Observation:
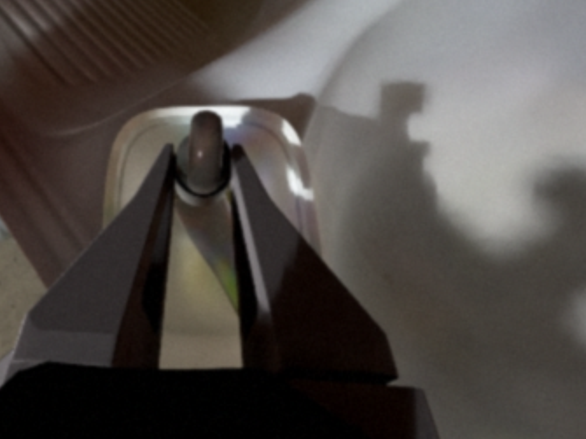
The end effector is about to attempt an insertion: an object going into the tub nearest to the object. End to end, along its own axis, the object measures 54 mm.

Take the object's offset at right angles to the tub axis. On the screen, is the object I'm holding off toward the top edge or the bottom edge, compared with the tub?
top

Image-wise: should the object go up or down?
Down

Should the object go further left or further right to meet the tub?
right
